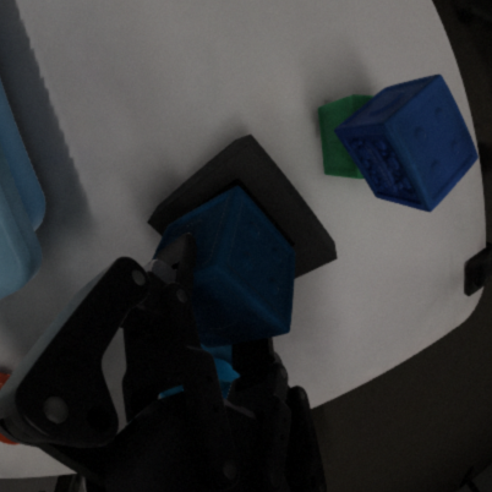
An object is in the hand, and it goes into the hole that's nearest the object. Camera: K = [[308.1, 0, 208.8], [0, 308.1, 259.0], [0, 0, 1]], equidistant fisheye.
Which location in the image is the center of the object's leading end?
(231,237)
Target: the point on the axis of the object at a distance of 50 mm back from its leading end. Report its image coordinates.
(212,310)
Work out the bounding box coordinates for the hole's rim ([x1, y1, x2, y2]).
[171, 176, 295, 279]
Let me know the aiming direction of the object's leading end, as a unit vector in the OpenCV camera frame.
[0.22, -0.74, 0.63]
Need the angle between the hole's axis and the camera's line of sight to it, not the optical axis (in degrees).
37°
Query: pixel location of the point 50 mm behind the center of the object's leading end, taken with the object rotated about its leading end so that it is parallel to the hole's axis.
(214,302)
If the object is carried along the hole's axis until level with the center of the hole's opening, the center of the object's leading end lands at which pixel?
(234,225)
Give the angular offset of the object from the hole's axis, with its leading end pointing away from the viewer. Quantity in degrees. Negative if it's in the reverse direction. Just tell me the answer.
-8
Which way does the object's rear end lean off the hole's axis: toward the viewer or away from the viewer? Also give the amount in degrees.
Away, 8°
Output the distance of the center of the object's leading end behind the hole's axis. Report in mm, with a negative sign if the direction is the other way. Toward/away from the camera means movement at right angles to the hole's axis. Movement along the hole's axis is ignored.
-7.2
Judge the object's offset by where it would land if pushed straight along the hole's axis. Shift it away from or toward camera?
Away
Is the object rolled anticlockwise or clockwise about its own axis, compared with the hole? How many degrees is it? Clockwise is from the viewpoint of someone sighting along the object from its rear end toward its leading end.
Clockwise, 3°
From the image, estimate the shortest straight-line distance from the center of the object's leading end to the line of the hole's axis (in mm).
7.2 mm
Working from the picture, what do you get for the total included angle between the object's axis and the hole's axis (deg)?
8°
